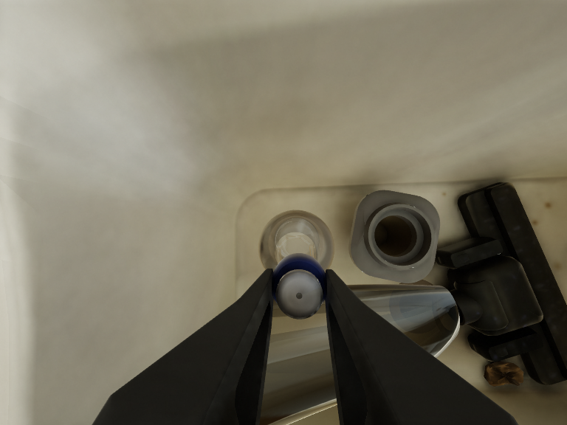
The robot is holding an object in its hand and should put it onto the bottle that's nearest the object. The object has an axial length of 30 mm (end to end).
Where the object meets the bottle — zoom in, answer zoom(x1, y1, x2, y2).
zoom(230, 220, 380, 370)
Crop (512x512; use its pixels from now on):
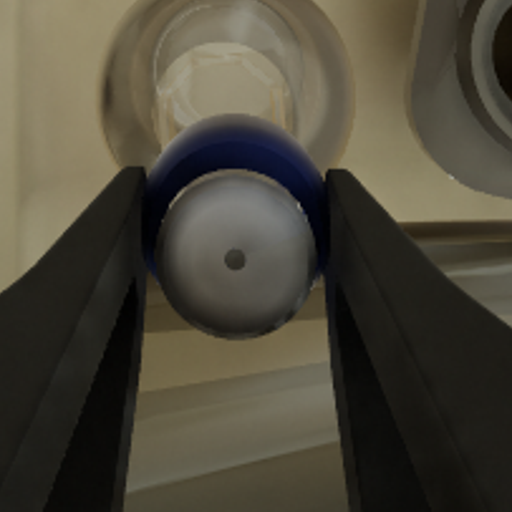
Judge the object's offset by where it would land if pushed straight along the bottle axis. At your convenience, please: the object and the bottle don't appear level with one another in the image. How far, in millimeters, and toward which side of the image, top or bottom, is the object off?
Toward the bottom, 12 mm
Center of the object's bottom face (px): (235, 201)
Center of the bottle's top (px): (222, 119)
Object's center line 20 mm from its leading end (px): (235, 236)
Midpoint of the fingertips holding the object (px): (234, 201)
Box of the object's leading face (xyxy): [147, 113, 323, 291]
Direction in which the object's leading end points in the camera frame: [0.07, 0.07, 1.00]
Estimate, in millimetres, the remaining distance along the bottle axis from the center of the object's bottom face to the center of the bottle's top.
Unclear from nearly end-on: roughly 0 to 14 mm. A side view would help.
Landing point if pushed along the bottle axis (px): (234, 195)
